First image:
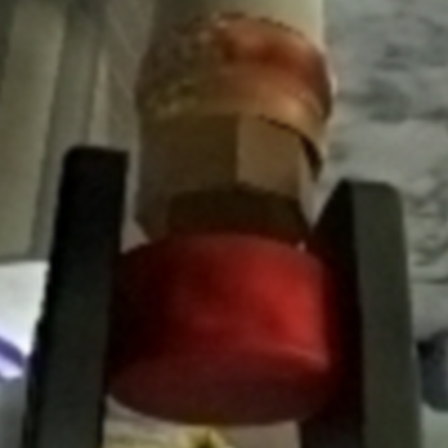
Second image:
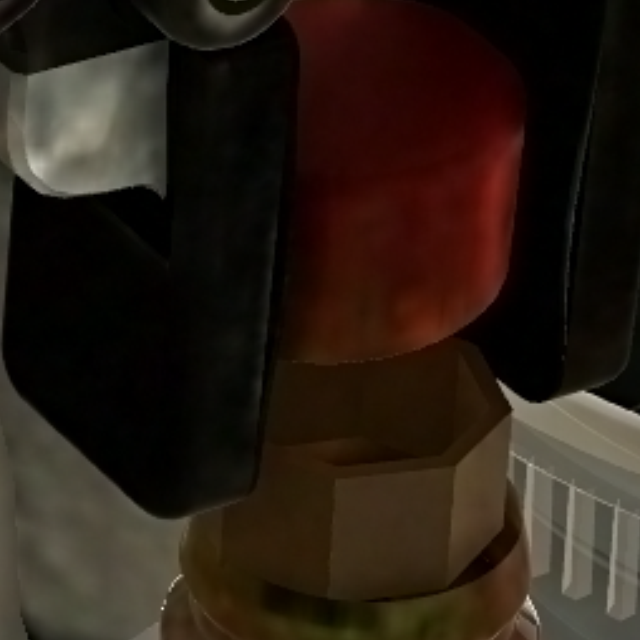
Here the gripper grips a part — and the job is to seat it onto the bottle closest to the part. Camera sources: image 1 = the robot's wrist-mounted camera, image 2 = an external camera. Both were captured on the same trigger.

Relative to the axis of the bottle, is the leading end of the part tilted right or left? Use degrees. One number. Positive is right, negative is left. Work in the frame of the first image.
0.8

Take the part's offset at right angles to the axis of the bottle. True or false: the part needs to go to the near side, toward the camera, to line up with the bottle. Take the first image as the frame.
False

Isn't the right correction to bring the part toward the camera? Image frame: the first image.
No

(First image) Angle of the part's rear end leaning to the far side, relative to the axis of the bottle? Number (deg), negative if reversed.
-0.3

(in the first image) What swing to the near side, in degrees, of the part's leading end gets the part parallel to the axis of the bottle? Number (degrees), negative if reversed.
0.3

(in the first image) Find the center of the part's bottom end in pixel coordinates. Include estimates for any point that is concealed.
(217, 286)

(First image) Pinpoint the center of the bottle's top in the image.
(223, 227)

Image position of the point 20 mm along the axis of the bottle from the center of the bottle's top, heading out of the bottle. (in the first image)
(218, 381)

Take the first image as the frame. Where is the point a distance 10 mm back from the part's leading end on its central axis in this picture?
(213, 367)

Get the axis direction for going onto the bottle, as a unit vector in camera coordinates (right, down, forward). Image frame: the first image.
[0.02, -0.70, 0.71]

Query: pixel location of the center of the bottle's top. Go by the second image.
(352, 392)

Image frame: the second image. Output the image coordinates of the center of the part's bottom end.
(327, 259)

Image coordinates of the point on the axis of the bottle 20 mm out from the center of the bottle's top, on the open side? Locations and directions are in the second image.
(370, 136)

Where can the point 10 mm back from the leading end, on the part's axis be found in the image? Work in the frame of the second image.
(334, 130)

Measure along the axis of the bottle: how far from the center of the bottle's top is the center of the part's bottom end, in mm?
9 mm

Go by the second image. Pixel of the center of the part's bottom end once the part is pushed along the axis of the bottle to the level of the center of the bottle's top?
(319, 378)

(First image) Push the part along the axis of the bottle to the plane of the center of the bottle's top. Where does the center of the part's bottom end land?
(220, 215)
